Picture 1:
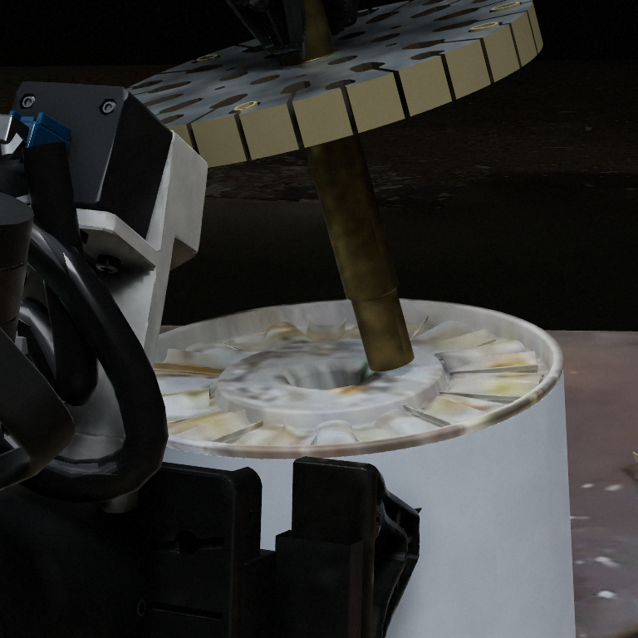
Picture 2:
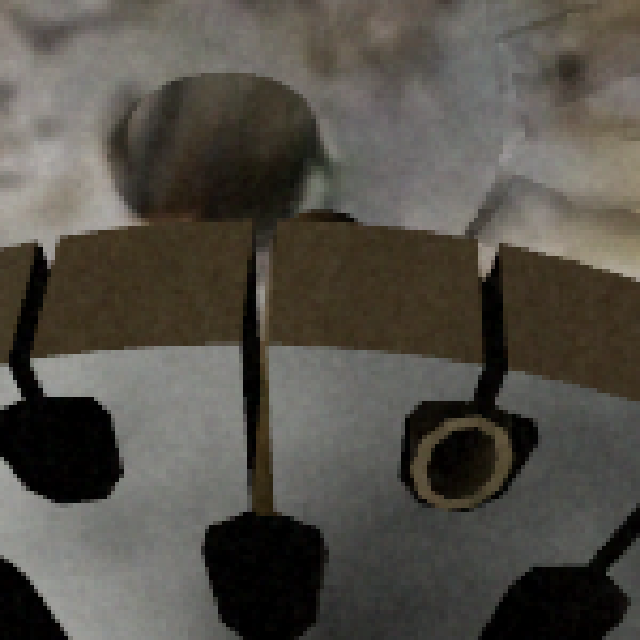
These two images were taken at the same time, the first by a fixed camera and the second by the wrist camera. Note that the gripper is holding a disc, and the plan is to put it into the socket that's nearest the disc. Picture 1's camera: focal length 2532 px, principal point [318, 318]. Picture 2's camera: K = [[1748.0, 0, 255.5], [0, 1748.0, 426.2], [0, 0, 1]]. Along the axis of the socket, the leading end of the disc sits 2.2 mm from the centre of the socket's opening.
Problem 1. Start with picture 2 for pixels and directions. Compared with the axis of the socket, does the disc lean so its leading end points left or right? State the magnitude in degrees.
6° right
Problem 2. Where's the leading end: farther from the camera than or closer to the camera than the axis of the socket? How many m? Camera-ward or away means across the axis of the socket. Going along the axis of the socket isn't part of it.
0.0143 m farther
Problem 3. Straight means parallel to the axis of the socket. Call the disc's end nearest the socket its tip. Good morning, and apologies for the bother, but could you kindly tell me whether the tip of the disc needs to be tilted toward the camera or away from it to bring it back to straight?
Toward
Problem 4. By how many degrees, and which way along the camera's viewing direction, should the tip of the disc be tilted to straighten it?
9° toward the camera
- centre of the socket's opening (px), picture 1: [329, 373]
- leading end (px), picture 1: [392, 363]
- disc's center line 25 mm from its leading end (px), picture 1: [369, 280]
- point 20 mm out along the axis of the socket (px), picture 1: [324, 306]
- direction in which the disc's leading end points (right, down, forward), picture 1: [0.26, 0.93, 0.25]
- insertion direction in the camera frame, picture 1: [0.07, 0.95, 0.30]
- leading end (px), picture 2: [322, 253]
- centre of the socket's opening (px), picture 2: [222, 160]
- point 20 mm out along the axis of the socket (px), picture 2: [229, 290]
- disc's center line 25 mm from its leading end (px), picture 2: [314, 393]
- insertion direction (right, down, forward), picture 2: [-0.05, -0.79, 0.61]
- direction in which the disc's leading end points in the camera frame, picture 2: [0.06, -0.68, 0.73]
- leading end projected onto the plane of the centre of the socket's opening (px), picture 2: [321, 239]
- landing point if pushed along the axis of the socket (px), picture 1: [392, 370]
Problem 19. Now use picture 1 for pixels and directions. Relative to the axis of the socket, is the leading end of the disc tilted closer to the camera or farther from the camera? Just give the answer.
closer
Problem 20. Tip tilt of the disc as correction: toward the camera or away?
As correction, the tip should be tilted 2° away from the camera.
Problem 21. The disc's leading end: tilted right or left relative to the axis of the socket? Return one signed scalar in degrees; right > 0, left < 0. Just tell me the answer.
+11
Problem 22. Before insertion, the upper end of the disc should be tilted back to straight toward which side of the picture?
Right
